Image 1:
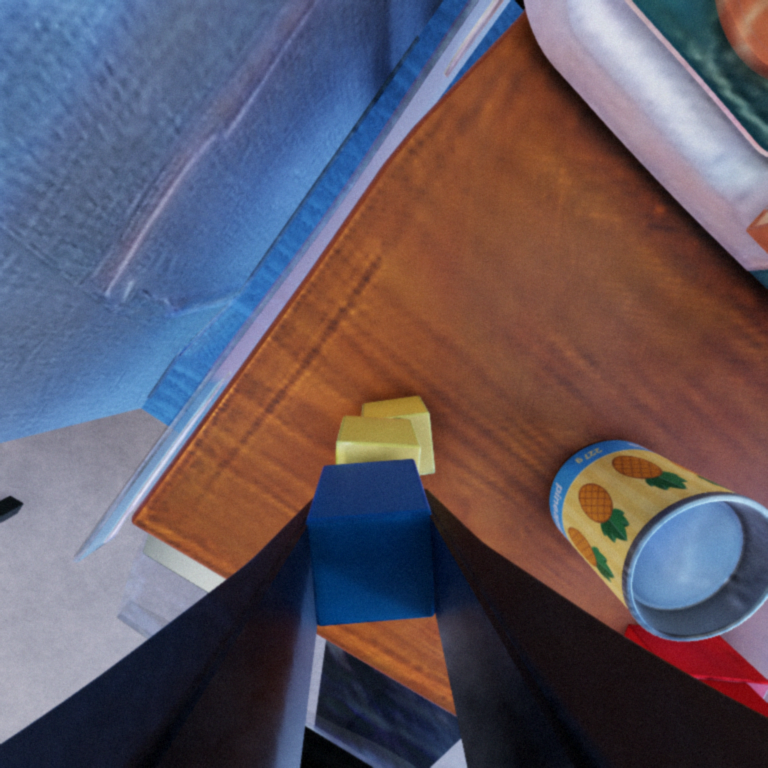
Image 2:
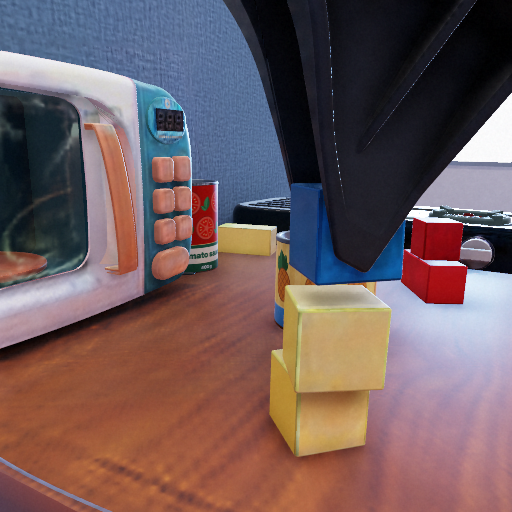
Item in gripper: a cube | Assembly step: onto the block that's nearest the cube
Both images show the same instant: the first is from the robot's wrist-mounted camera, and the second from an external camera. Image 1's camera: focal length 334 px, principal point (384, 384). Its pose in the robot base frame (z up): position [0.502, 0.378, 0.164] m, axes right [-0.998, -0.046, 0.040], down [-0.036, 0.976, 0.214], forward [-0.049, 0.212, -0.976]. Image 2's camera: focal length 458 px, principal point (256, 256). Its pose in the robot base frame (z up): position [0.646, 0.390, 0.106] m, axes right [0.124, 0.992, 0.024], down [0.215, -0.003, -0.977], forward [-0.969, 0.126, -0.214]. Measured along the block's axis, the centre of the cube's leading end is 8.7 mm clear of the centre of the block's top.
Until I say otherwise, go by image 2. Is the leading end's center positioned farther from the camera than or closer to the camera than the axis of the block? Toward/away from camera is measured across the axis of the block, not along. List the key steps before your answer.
Image 2: leading end at (342, 272), block at (333, 295)
Image 1: leading end at (372, 504), block at (377, 484)
Let g be the gap along the axis, d the offset away from image 2's camera, and s the offset to the right in image 2
s ≈ 2.3 mm
In image 2 it looks 8.0 mm out along the axis: 0.96 g + 0.29 d = 8.0
In image 1 it looks -1.9 mm across the axis (right is positive): 0.92 d - 0.38 s = -1.9
Solving: g = 8.7 mm, d = -1.1 mm
=> closer

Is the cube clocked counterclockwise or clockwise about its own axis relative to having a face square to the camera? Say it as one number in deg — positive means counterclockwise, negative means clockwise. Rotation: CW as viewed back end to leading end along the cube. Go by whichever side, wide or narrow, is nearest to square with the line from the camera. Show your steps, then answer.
Across its leading end, its midline runs from (300, 274) to (381, 270)
Square to the camera, that would run from (298, 270) to (387, 274)
So it's rolled about 24° counterclockwise
=> +24

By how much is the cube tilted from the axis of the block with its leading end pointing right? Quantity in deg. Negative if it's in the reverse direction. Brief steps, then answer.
Leading end at (342, 272)
10 mm back along its center line: (343, 243)
If it were straight, that would be at (344, 243)
The difference has a component of 0.6 px left
At about 3.03 px/mm, that's 0.6 / 3.03 = 0.2 mm
Its back end leans asin(0.2 / 10) = 1° that way, so its leading end points right
=> +1

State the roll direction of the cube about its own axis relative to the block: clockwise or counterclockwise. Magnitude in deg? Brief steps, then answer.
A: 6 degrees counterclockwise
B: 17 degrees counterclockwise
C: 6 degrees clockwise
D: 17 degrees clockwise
Across its leading end, its midline runs from (300, 274) to (381, 270)
Matched to the block, that would run from (299, 273) to (383, 271)
So it's rolled about 6° counterclockwise
=> A

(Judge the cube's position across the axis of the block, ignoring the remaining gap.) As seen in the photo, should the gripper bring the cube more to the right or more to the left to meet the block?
It should bring it more to the left.

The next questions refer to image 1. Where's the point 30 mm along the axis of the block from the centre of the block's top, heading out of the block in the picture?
(379, 544)

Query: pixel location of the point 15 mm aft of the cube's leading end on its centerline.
(372, 533)

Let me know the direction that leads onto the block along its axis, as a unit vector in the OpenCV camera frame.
[-0.04, -0.21, 0.98]

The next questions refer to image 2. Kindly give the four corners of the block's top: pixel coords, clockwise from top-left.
(282, 284), (362, 283), (393, 308), (299, 310)

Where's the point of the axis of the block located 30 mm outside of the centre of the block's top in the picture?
(339, 209)

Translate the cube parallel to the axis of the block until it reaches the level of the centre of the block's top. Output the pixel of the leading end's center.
(340, 297)

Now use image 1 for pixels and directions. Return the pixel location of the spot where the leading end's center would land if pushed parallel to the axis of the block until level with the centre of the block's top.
(371, 489)

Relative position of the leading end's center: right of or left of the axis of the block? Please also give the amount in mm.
1.8 mm left

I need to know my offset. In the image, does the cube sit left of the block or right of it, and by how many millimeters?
Left of it, 1.8 mm

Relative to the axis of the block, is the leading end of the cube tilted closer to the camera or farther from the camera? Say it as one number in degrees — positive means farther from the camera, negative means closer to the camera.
+1
